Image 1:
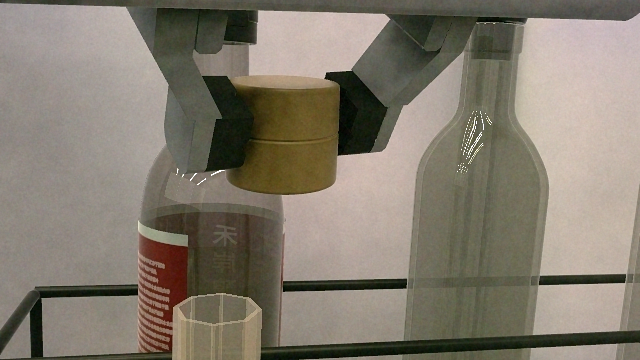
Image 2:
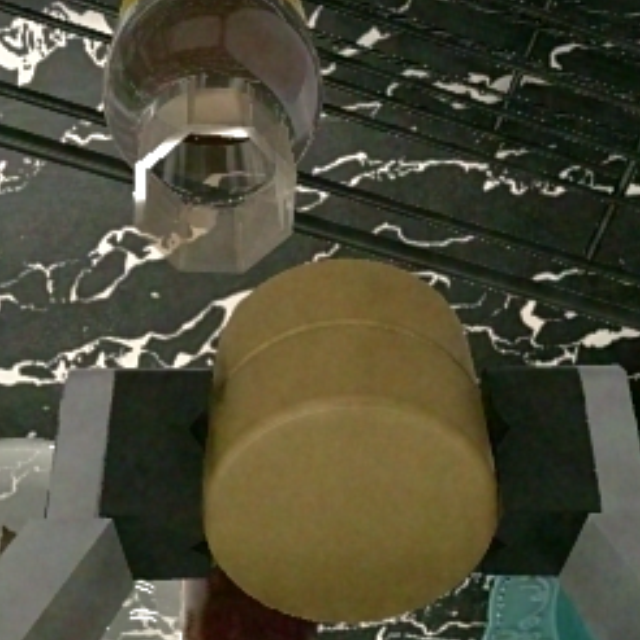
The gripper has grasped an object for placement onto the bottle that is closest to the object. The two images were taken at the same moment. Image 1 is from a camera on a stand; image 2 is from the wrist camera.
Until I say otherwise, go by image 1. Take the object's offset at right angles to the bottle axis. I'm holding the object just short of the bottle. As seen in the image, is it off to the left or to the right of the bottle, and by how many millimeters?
To the right, 15.9 mm

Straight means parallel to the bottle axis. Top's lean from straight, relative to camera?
7° toward the camera.

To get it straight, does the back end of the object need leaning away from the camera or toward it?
Away from the camera
